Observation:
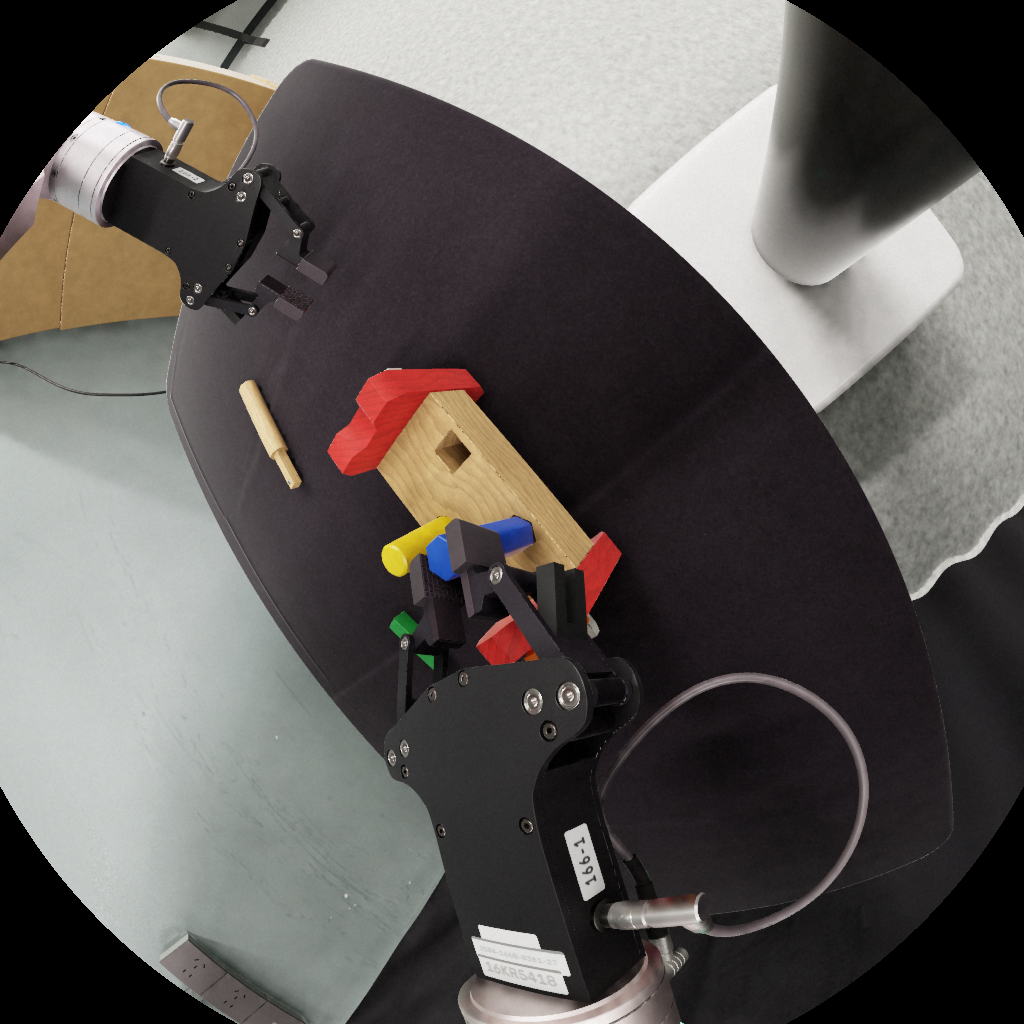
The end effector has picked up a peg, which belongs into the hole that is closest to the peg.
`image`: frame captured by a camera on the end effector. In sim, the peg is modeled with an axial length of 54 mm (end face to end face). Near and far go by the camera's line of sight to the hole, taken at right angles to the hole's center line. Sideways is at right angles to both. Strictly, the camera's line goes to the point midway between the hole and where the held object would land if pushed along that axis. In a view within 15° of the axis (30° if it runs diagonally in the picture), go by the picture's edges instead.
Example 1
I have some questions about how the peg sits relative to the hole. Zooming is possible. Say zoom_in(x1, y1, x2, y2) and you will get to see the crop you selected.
zoom_in(480, 490, 580, 590)
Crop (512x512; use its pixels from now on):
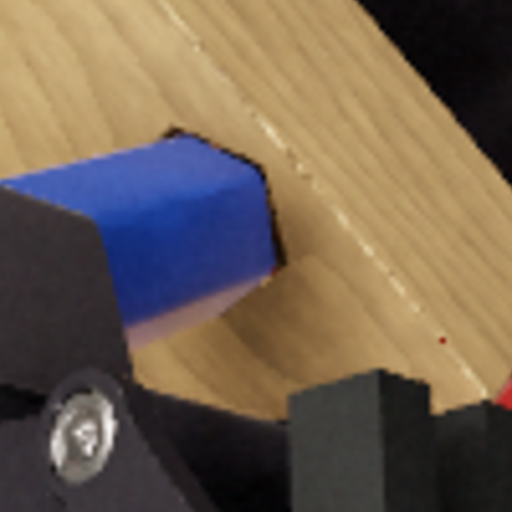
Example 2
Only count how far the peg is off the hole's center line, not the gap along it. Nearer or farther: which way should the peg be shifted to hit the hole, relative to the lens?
Farther
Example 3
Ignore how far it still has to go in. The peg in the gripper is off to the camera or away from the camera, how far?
To the camera, 1 mm.
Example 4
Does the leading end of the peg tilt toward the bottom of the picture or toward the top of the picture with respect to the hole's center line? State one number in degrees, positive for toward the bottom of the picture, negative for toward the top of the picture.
11
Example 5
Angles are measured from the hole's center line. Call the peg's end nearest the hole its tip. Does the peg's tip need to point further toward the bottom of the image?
No
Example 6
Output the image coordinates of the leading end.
(201, 225)
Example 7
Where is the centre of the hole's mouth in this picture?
(197, 220)
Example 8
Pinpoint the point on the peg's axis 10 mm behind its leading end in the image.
(142, 244)
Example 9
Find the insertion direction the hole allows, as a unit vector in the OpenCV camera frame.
[0.45, -0.29, 0.84]
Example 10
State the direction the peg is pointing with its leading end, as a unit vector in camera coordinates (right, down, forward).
[0.52, -0.11, 0.85]
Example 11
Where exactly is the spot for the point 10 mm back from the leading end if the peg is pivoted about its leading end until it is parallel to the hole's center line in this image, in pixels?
(150, 265)
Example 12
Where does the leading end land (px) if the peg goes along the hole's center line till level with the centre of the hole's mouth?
(212, 217)
